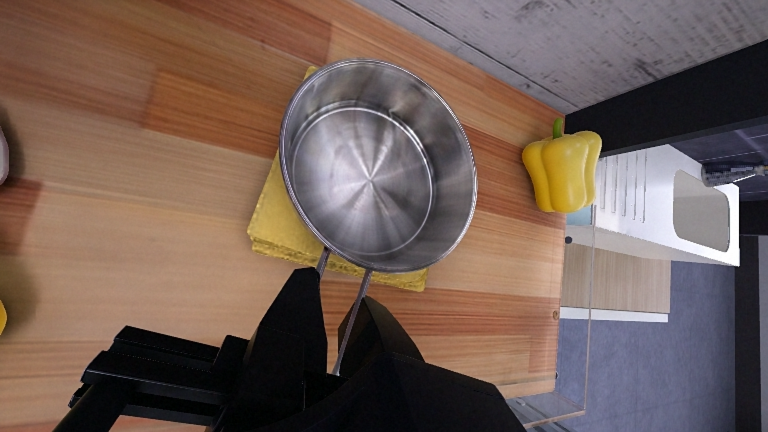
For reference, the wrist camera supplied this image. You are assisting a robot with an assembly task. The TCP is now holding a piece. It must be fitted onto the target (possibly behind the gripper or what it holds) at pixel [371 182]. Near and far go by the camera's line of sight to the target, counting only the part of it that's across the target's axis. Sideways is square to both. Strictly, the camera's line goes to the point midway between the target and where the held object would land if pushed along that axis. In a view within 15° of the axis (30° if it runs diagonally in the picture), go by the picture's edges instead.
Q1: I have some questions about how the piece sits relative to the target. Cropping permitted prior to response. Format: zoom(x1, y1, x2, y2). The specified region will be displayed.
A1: zoom(170, 20, 530, 380)
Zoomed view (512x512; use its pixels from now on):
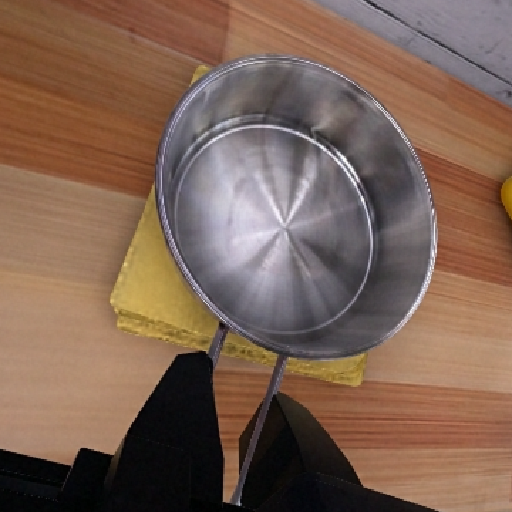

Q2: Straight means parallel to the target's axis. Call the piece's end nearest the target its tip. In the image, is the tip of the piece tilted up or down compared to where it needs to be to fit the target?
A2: down

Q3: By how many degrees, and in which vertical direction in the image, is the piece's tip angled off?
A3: 5° down

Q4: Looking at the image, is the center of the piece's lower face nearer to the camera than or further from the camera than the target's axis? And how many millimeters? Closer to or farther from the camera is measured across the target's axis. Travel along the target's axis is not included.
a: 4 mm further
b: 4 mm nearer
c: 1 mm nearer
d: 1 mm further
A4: b

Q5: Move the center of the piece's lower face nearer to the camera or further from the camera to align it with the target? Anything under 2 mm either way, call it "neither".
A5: Further

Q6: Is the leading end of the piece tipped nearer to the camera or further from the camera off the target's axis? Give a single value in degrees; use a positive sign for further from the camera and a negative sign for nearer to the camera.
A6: -6

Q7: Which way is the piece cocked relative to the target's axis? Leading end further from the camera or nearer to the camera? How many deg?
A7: 6° nearer
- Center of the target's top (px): (285, 231)
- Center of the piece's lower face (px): (284, 227)
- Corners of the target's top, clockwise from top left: (198, 57), (411, 175), (360, 380), (102, 312)
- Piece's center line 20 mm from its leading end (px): (308, 210)
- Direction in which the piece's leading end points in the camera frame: [-0.46, 0.16, 0.88]
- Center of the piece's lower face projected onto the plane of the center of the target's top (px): (276, 230)
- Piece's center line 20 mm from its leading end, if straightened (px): (305, 217)
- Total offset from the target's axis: 4 mm
